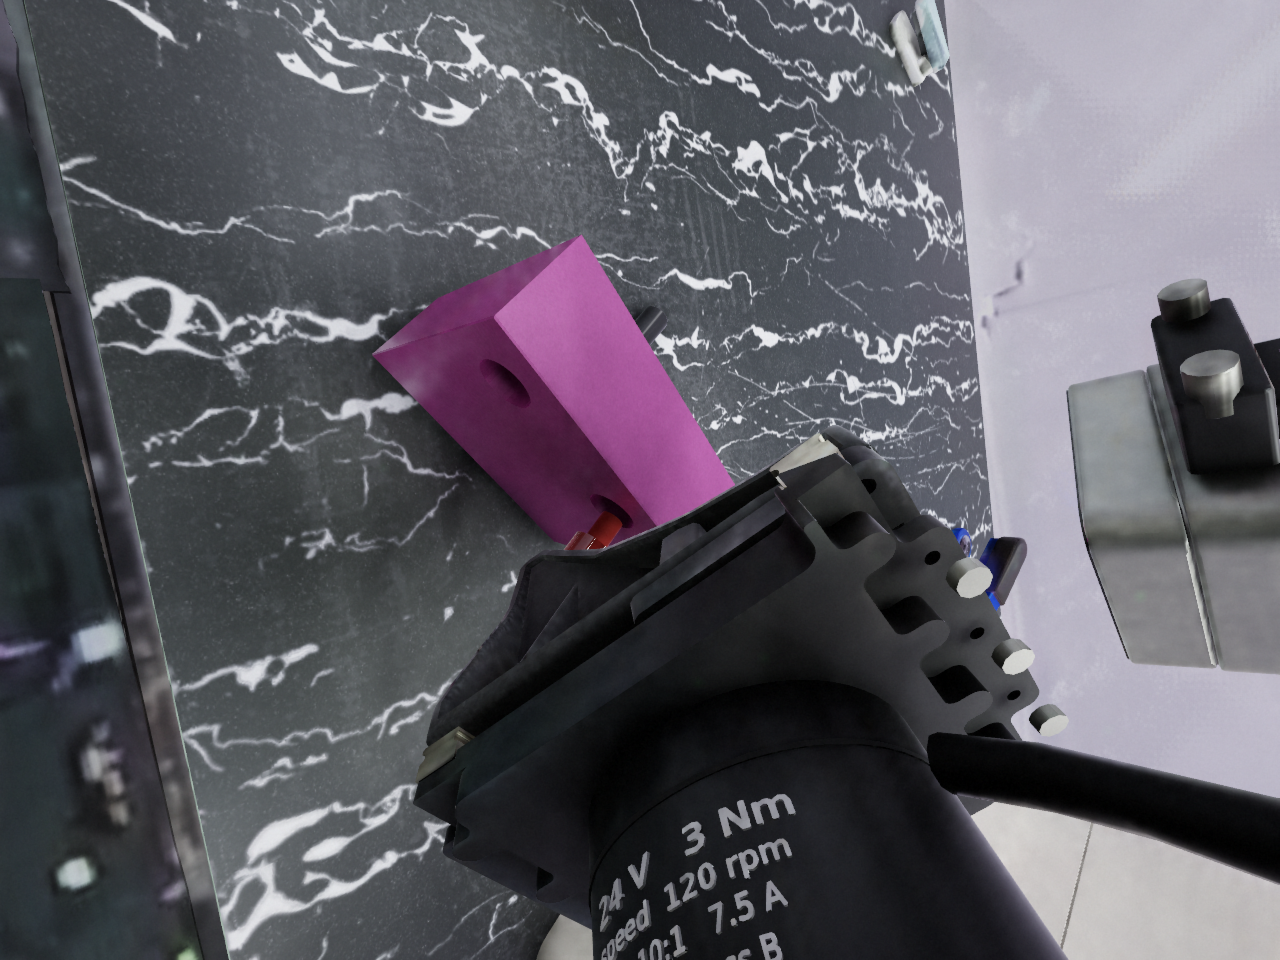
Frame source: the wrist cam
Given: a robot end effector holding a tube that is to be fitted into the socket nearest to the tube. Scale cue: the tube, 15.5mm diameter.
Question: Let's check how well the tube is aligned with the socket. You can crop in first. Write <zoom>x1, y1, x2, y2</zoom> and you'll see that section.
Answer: <zoom>570, 480, 670, 580</zoom>
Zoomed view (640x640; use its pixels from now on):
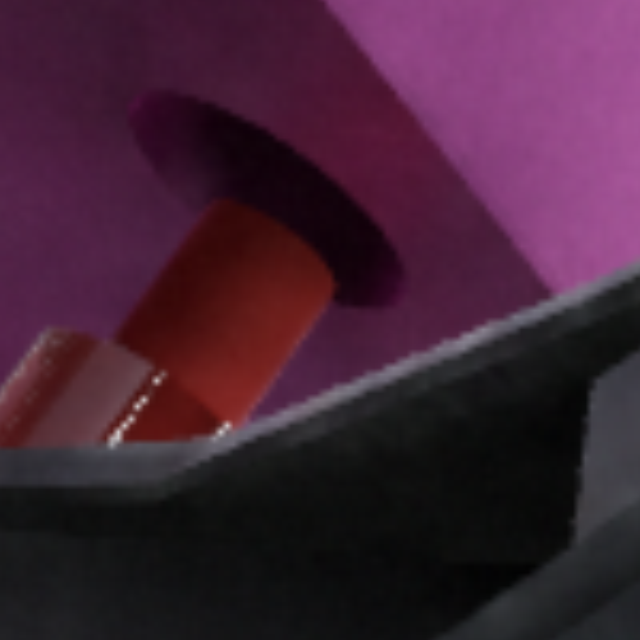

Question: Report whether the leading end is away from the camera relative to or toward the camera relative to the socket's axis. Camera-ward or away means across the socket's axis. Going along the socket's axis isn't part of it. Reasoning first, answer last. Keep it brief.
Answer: Leading end at (270, 250), socket at (266, 202)
Gap along the axis ≈ 1.0 mm
Pushed straight in, it lands at (280, 237)
Its miss has a component of 19.7 px away from the camera
Scale that way ≈ 5.82 px/mm
Offset = 19.7 / 5.82 = 3.4 mm
So: Away

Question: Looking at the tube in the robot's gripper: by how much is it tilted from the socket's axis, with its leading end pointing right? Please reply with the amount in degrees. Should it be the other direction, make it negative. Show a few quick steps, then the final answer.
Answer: Leading end at (270, 250)
10 mm back along its center line: (174, 385)
If it were straight, that would be at (172, 385)
The difference has a component of 1.3 px right
At about 17.61 px/mm, that's 1.3 / 17.61 = 0.1 mm
Its tail end leans asin(0.1 / 10) = 1° that way, so its leading end points left
So: -1

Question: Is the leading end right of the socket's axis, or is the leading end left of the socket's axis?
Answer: Right

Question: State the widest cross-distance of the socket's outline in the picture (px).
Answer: 336 px

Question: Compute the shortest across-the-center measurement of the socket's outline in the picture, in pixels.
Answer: 114 px

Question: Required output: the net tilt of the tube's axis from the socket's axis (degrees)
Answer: 1°
